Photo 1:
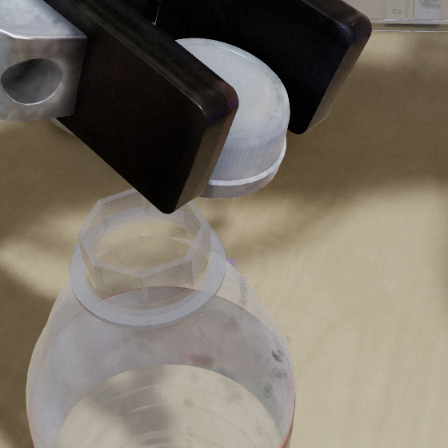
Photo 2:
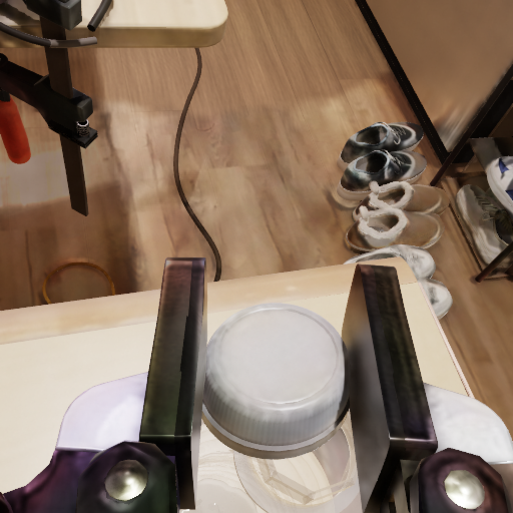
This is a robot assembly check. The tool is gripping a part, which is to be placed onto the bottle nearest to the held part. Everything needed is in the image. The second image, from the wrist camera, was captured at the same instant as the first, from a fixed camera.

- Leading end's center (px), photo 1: [200, 137]
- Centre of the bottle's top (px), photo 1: [142, 227]
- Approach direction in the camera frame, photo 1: [0.09, 0.64, 0.76]
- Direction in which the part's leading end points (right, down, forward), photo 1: [-0.18, 0.59, 0.79]
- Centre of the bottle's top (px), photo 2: [313, 436]
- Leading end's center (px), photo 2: [273, 388]
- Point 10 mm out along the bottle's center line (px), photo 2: [327, 423]
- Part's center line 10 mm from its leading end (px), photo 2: [277, 357]
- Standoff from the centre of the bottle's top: 15.5 mm
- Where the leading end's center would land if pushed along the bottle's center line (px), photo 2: [258, 413]
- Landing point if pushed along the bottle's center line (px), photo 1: [202, 202]
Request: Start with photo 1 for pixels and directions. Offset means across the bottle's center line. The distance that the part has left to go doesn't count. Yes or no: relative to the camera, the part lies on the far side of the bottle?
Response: Yes
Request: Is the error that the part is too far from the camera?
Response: Yes
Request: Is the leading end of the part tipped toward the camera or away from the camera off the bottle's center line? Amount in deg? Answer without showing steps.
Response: Away, 4°
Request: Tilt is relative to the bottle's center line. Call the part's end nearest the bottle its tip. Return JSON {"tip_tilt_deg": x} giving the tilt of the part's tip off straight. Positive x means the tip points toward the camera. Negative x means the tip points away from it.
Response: {"tip_tilt_deg": -4}
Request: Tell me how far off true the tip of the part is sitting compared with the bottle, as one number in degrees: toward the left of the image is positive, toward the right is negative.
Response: 16°
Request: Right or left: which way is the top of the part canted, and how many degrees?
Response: Right, 16 degrees
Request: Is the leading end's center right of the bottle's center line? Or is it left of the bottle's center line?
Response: Right
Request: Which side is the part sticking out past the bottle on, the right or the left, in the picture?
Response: right
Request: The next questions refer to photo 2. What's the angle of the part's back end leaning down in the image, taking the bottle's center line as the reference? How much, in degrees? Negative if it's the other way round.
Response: -14
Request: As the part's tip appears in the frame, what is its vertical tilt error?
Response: Tip tilted down
